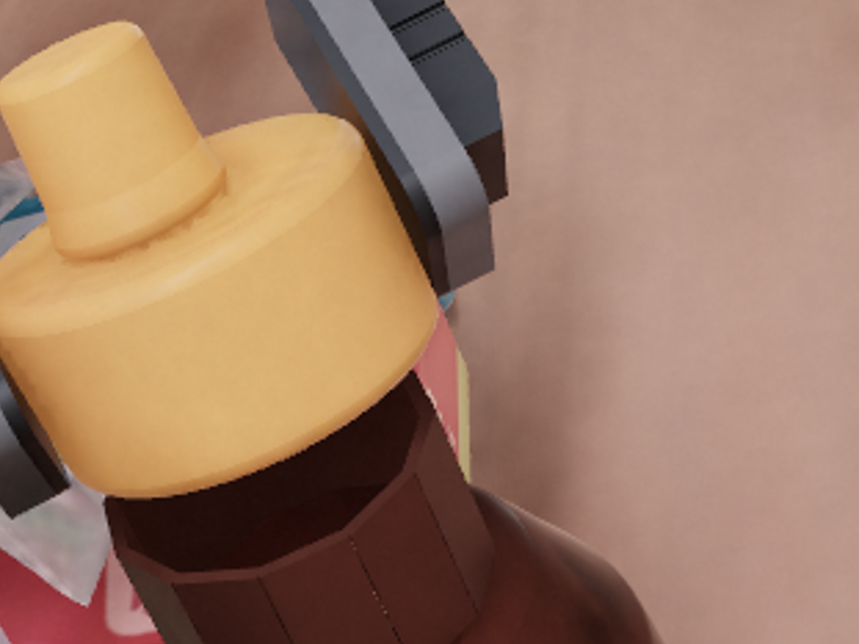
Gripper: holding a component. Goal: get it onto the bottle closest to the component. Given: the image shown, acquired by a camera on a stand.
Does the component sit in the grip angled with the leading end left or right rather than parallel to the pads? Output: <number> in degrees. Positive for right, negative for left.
0
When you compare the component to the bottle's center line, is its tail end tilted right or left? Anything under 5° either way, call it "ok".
ok
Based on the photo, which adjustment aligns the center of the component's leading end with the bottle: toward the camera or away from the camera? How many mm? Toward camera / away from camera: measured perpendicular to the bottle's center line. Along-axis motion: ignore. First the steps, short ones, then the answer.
Leading end at x=256, y=389, bottle at x=265, y=456
Gap along the axis ≈ 5.7 mm
Pushed straight on, it lands at x=277, y=433
Its miss has a component of 15.6 px away from the camera
Scale that way ≈ 5.73 px/mm
Offset = 15.6 / 5.73 = 2.7 mm
So: 2.7 mm toward
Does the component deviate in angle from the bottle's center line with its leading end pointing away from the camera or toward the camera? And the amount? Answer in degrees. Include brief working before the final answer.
Leading end at x=256, y=389
30 mm back along its center line: x=127, y=124
If it were straight, that would be at x=136, y=142
The difference has a component of 27.4 px away from the camera
At about 4.47 px/mm, that's 27.4 / 4.47 = 6.1 mm
Its tail end leans asin(6.1 / 30) = 12° that way, so its leading end points toward the camera
So: 12° toward
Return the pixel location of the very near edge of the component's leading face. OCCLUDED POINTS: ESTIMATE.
x=292, y=461
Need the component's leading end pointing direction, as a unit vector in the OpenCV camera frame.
[0.42, 0.87, 0.26]
